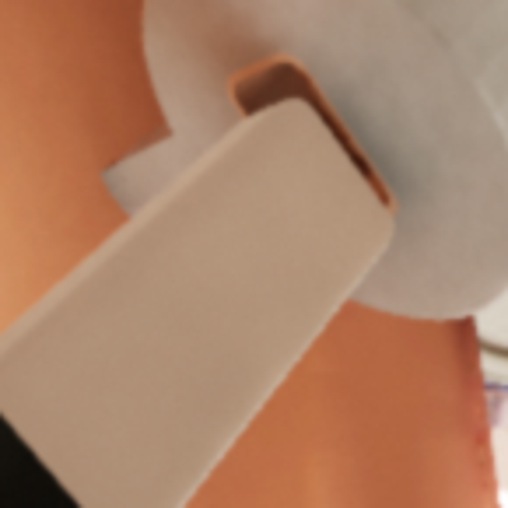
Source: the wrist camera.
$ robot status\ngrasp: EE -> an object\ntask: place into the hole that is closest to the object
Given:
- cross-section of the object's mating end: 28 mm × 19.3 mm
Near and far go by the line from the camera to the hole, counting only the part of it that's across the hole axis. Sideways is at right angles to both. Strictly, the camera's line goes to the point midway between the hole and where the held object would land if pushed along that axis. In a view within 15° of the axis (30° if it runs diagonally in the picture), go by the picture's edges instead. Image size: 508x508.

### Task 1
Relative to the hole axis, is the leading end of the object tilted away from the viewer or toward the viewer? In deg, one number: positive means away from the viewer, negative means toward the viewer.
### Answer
1
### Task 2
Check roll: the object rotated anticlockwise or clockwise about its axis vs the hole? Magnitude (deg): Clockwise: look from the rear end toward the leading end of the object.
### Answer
2 degrees anticlockwise
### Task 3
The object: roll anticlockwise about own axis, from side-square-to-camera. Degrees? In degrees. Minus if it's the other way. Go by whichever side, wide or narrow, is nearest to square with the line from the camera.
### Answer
-18
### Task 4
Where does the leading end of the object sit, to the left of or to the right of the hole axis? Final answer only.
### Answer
Right
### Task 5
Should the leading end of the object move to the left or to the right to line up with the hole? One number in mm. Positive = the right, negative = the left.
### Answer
-4.6
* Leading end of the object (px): (324,167)
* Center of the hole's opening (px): (307,145)
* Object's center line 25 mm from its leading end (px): (225,272)
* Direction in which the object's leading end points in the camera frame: [0.60, -0.53, 0.60]
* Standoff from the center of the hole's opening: 2.1 mm
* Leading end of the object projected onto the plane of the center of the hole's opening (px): (332,159)
